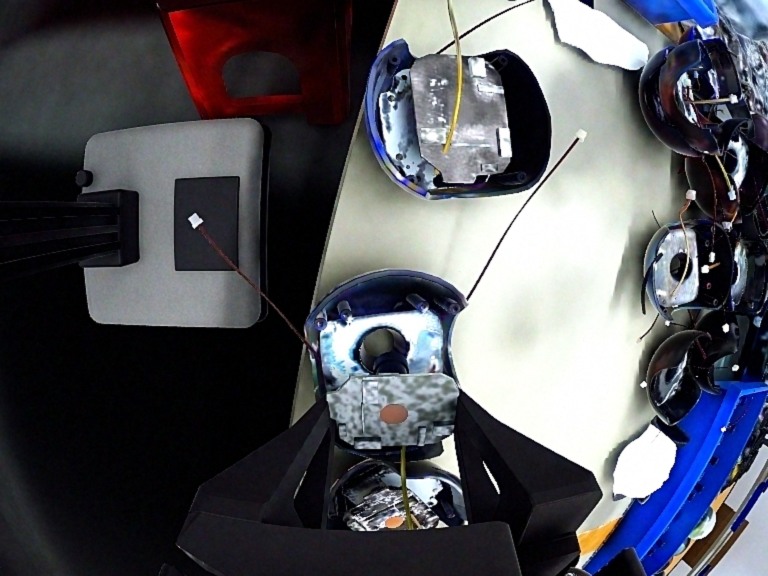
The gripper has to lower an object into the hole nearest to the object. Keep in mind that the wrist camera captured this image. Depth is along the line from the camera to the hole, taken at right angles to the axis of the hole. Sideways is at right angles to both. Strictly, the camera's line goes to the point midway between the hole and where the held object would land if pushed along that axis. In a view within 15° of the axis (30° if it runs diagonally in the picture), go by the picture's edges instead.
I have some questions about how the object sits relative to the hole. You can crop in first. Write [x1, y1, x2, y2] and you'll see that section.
[280, 280, 440, 440]
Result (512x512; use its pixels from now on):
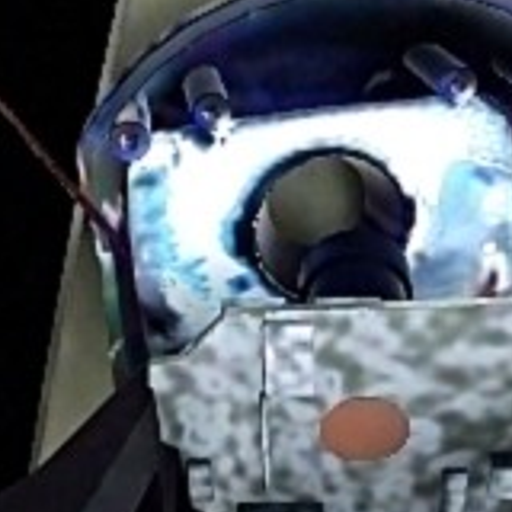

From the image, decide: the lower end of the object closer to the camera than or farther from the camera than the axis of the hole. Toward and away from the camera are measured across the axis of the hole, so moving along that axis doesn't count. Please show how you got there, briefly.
Leading end at (354, 273), hole at (333, 231)
Gap along the axis ≈ 4.4 mm
Pushed straight in, it lands at (348, 261)
Its miss has a component of 33.2 px farther from the camera
Scale that way ≈ 5.99 px/mm
Offset = 33.2 / 5.99 = 5.5 mm
=> Farther

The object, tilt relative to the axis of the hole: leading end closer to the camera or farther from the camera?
Closer

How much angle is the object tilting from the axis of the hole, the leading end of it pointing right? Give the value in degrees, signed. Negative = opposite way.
14

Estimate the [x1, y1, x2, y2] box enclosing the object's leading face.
[299, 227, 410, 316]

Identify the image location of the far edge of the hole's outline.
(367, 293)

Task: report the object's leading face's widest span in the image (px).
111 px

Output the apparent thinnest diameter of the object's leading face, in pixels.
88 px

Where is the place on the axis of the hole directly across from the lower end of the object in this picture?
(339, 242)
